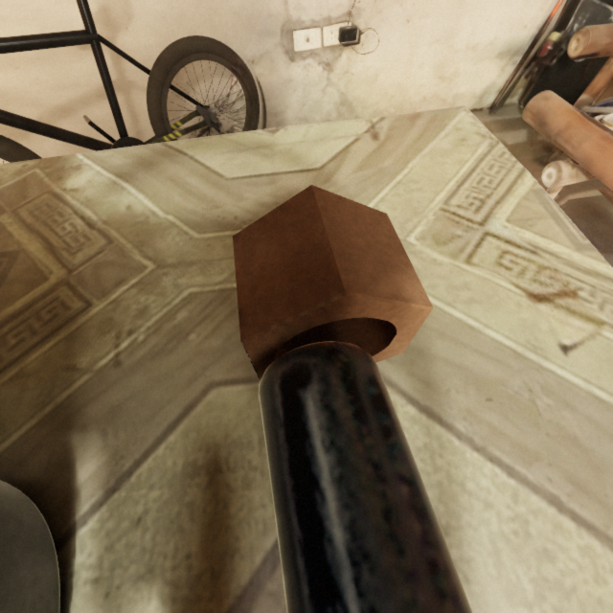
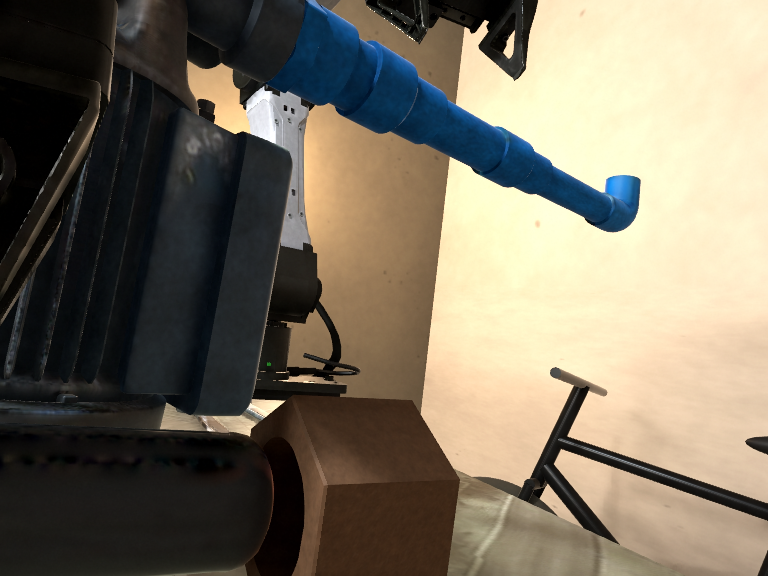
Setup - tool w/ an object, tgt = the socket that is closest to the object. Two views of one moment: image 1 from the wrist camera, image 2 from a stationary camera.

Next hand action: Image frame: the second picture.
Shift the object 2 mm toward the bottom of the picture and 6 mm nearer to the camera. Then push it straight in.
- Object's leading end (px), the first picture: (313, 359)
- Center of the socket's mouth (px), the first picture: (336, 349)
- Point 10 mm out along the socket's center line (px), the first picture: (346, 387)
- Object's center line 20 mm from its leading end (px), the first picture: (333, 445)
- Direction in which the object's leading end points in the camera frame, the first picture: [-0.20, -0.81, 0.55]
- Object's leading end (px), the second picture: (257, 498)
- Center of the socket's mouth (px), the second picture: (274, 509)
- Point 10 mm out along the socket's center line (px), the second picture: (228, 512)
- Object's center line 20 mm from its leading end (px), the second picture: (165, 500)
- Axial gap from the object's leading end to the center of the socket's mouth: 2 mm
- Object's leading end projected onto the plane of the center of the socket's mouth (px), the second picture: (264, 498)
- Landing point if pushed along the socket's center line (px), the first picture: (311, 353)
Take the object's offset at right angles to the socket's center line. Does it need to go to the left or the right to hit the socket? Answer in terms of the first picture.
right
